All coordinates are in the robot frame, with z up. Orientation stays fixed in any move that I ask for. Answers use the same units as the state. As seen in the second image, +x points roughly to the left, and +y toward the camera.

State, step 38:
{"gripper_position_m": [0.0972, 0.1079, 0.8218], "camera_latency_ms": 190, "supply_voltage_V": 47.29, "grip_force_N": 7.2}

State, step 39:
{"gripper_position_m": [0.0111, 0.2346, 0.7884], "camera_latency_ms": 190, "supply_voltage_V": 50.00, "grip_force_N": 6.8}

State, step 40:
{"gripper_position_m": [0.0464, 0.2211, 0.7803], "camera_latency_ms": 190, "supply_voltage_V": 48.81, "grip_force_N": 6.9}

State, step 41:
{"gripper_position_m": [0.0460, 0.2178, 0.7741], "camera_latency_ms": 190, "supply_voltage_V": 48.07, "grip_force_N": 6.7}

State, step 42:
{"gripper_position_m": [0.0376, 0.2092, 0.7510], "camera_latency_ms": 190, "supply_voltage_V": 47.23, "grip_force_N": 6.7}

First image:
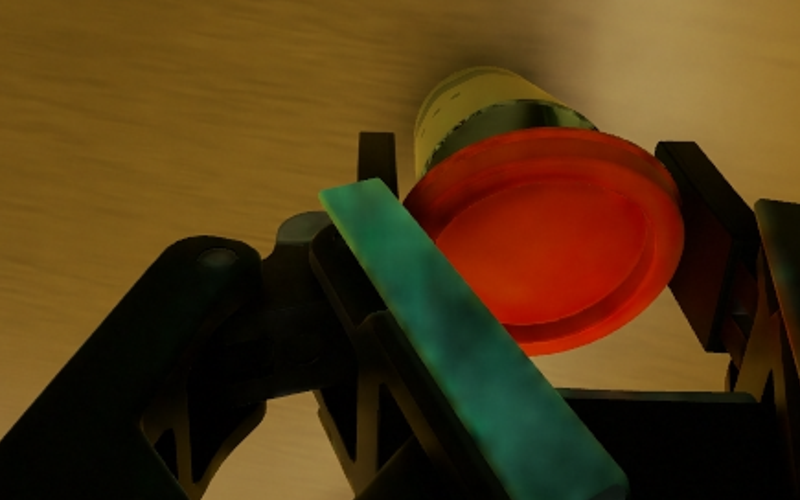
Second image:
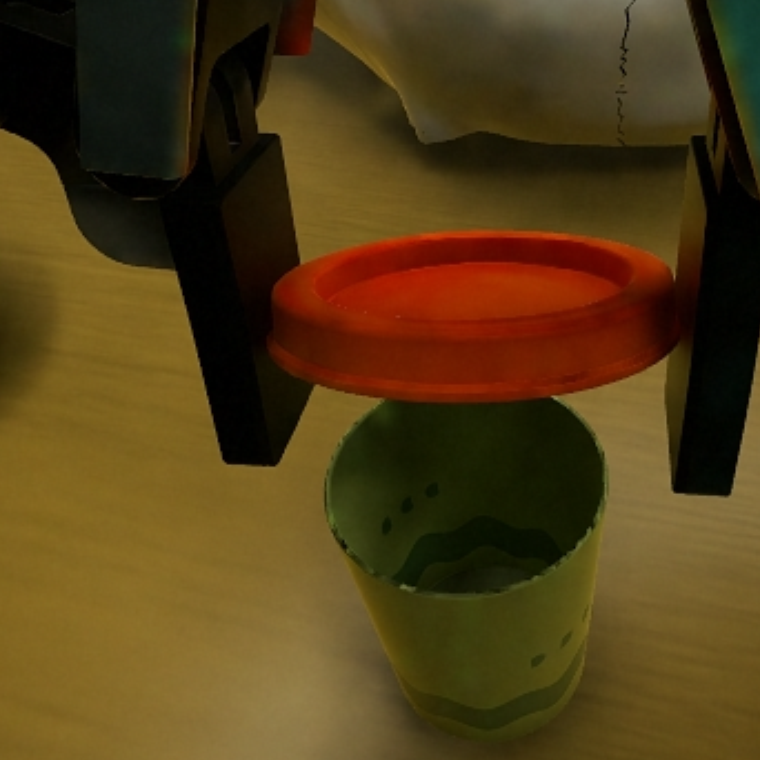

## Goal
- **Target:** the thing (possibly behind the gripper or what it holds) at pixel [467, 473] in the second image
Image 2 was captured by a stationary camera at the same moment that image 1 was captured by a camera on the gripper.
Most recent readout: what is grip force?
6.7 N
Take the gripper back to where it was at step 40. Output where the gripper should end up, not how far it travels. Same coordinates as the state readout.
[0.0464, 0.2211, 0.7803]
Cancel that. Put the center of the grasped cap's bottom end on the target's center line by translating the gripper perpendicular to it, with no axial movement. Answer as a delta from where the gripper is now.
[0.0013, -0.0052, 0.0000]
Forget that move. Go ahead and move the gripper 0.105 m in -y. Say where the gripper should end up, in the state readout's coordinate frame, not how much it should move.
[0.0376, 0.1042, 0.7510]
